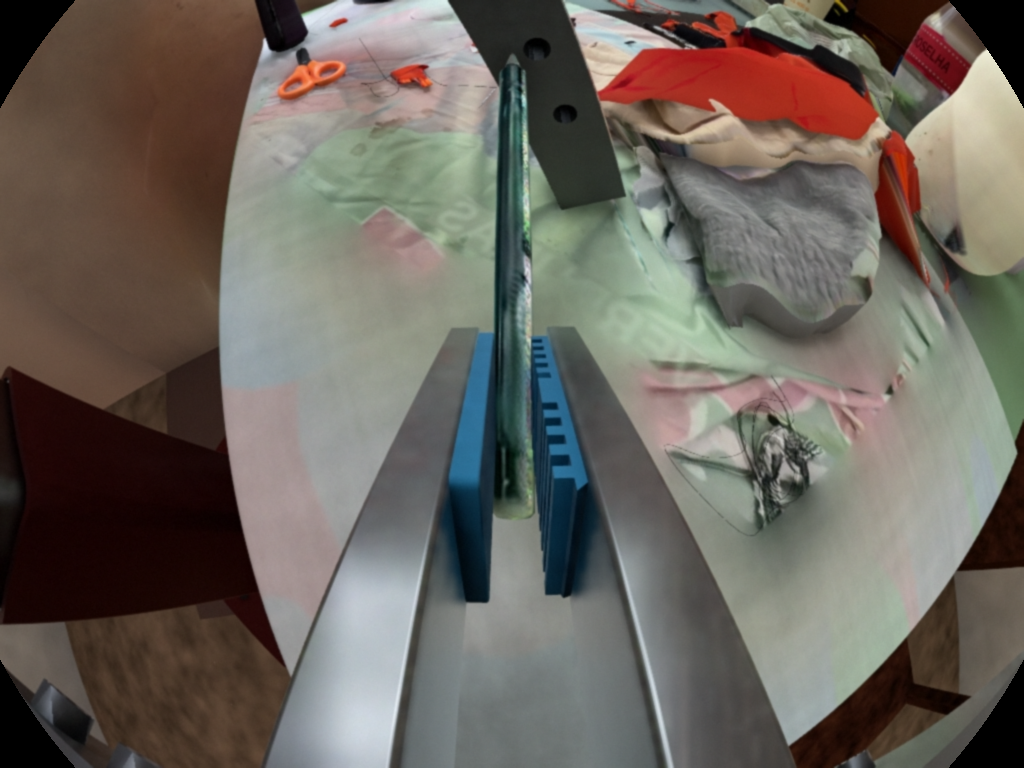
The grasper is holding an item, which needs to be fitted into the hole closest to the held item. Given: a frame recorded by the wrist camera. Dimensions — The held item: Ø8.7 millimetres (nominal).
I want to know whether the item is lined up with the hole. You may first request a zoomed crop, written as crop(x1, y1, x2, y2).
crop(430, 0, 570, 140)
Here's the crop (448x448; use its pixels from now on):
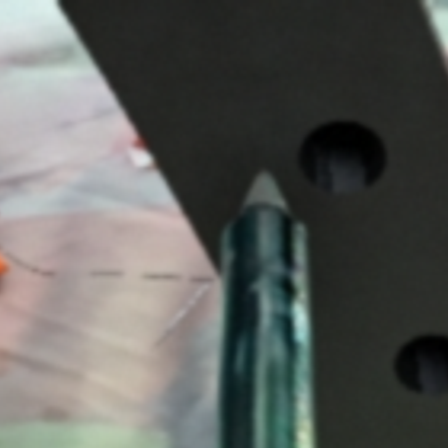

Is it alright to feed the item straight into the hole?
Not yet. Swing the item's rear end 8° to the near side, pivoting on its leading end. Move the item 9 mm right and 1 mm to the far side. Then push it straight in.

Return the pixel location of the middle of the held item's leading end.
(264, 171)

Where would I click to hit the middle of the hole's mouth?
(342, 157)

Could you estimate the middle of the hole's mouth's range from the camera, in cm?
16.4 cm

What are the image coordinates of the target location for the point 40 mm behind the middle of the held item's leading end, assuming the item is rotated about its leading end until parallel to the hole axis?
(260, 341)

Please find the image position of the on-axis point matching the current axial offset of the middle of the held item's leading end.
(344, 175)

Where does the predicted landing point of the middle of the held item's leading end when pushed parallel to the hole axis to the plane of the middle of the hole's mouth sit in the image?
(264, 153)

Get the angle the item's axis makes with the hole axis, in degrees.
8°
